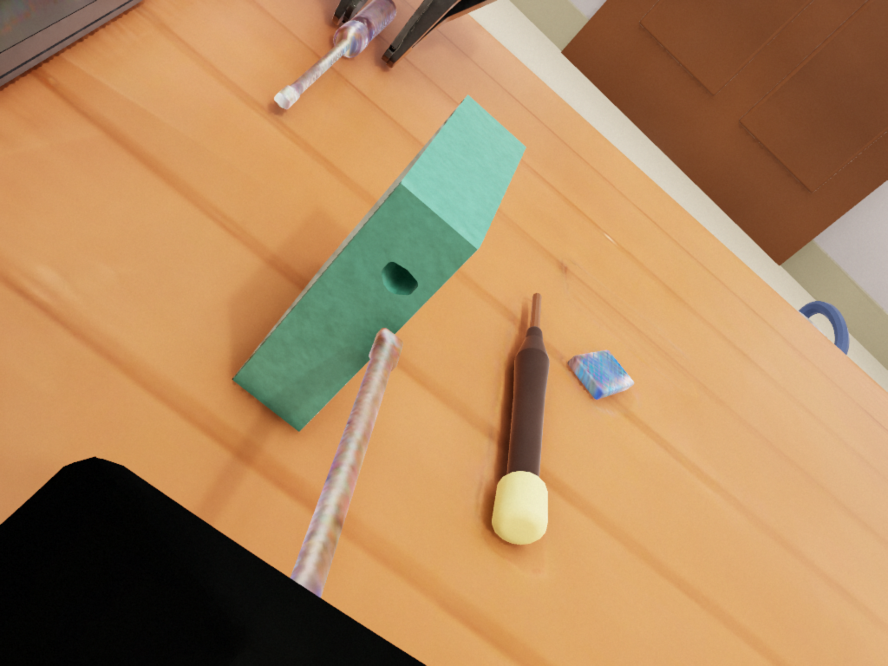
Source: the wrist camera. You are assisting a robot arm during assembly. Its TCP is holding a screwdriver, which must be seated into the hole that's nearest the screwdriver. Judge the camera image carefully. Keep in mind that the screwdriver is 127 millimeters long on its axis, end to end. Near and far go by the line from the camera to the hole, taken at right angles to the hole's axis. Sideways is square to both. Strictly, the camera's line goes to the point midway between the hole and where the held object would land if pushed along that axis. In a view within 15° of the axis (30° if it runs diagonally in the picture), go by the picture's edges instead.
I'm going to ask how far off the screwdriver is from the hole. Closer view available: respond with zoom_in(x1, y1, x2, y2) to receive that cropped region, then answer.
zoom_in(230, 210, 460, 440)
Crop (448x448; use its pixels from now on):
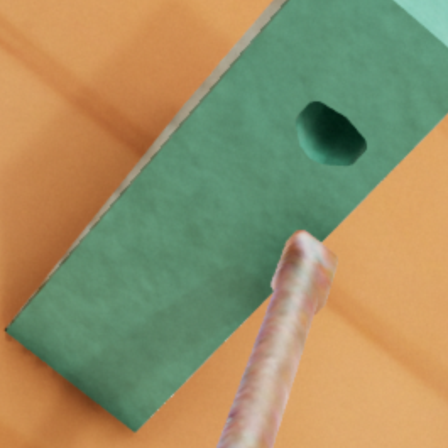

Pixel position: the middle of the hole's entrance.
[327, 137]

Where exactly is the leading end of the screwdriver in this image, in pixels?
[313, 249]

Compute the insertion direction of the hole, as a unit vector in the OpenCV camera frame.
[0.22, -0.49, 0.84]

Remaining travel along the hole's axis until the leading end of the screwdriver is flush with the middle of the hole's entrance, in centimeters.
0.4 cm

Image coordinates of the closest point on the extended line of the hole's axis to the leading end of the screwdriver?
[316, 155]

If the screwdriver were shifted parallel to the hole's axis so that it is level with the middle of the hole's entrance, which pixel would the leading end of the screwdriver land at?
[323, 230]

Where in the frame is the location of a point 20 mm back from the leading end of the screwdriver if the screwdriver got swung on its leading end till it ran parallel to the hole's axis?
[249, 364]

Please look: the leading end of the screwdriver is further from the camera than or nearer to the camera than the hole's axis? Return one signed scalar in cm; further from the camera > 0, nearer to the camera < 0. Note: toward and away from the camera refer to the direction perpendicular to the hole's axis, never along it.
0.9

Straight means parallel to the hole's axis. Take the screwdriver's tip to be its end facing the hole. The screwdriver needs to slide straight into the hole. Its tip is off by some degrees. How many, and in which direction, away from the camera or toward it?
8 degrees, away from the camera.

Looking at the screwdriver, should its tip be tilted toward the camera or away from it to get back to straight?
toward
